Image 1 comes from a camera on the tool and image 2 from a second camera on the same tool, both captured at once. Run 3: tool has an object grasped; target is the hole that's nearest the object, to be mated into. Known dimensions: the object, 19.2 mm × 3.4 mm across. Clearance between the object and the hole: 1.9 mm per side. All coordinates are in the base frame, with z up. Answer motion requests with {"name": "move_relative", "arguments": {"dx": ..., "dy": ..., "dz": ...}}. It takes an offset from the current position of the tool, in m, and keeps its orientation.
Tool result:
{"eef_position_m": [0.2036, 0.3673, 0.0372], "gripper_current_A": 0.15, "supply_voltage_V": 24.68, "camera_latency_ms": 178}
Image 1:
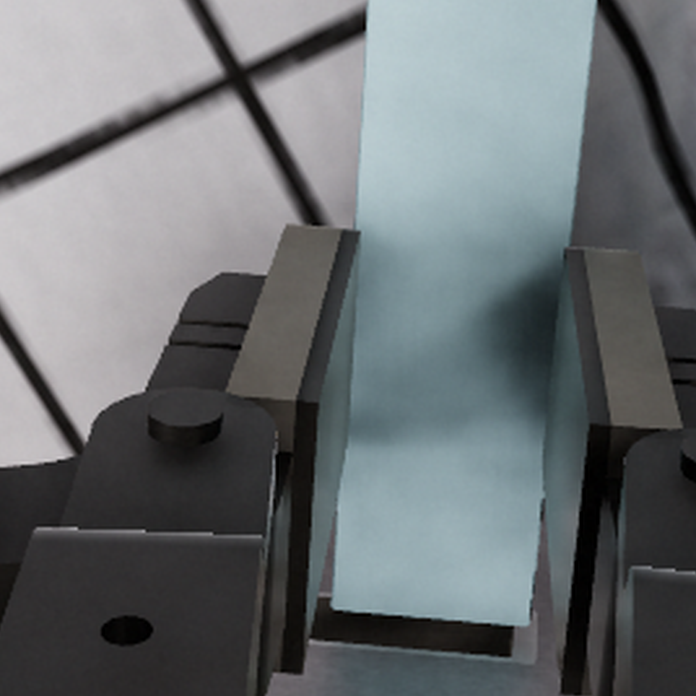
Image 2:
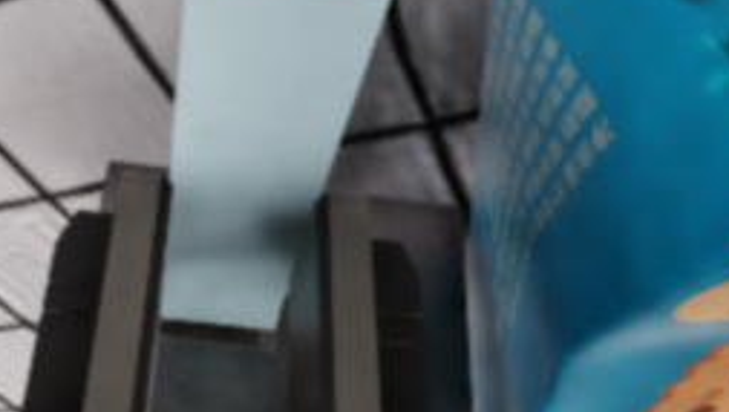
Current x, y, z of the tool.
[0.2036, 0.3673, 0.0372]
